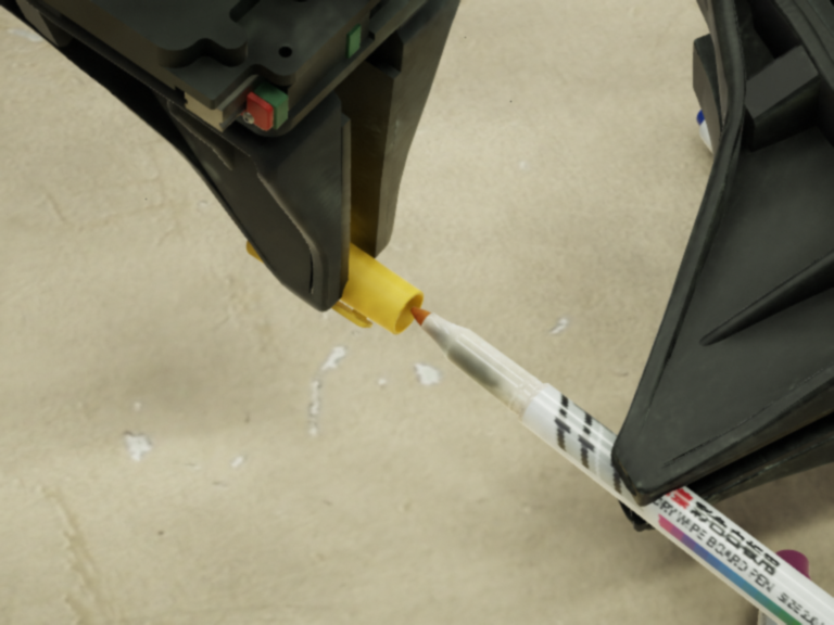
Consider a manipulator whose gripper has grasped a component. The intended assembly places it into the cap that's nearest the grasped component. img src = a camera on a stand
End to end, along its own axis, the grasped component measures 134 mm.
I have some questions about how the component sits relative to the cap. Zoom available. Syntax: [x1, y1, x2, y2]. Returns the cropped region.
[340, 240, 510, 410]
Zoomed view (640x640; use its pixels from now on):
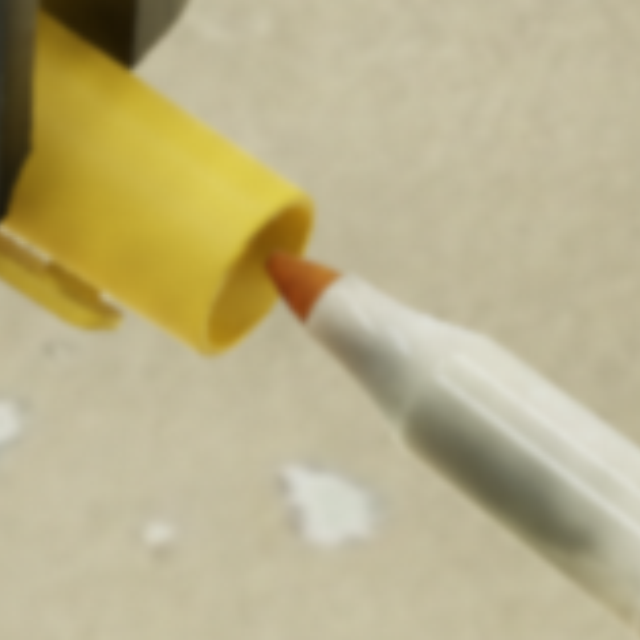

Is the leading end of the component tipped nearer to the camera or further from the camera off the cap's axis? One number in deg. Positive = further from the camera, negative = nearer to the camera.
+2

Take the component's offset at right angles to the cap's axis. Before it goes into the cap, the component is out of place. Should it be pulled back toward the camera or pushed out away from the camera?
Pushed out

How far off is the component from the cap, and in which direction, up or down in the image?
1 mm up

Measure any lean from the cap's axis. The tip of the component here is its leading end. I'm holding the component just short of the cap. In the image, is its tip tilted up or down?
Up

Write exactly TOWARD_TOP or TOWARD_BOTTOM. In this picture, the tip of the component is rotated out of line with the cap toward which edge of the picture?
TOWARD_TOP

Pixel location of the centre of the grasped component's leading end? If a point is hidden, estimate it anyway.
[269, 258]

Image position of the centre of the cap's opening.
[257, 276]

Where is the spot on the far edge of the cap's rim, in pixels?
[279, 291]

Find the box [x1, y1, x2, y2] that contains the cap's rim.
[206, 205, 308, 347]

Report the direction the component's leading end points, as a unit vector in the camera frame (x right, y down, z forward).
[-0.74, -0.57, 0.35]

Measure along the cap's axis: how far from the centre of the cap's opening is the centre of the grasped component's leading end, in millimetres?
0 mm

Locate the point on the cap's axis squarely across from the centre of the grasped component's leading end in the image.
[263, 280]

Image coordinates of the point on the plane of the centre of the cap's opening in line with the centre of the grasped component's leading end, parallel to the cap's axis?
[263, 254]
